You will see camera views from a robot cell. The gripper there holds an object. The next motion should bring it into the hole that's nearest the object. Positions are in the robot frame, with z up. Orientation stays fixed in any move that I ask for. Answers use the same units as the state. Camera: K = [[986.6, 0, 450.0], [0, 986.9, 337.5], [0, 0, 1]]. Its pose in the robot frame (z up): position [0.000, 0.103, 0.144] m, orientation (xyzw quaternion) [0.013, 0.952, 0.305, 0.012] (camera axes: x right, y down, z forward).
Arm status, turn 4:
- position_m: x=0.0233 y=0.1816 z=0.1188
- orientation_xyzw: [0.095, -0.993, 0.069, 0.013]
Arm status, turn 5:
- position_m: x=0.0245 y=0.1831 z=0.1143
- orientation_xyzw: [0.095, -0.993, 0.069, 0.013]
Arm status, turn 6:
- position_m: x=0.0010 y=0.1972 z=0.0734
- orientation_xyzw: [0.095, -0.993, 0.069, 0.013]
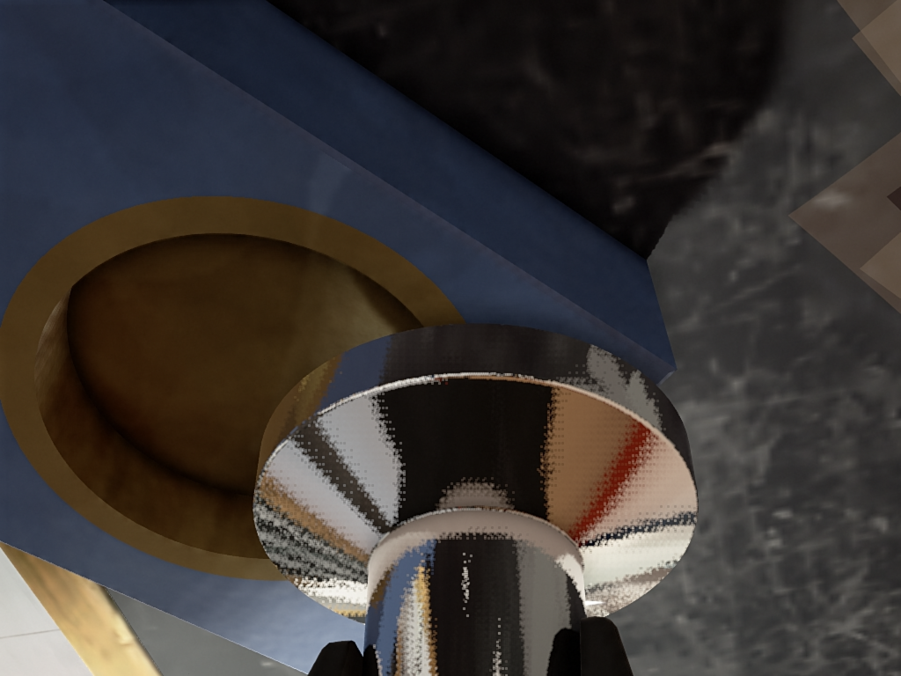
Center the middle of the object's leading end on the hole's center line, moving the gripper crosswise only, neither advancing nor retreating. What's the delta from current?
x=0.0337 y=0.0028 z=0.0000
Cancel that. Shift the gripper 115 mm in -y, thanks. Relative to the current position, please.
x=0.0000 y=-0.1150 z=0.0000
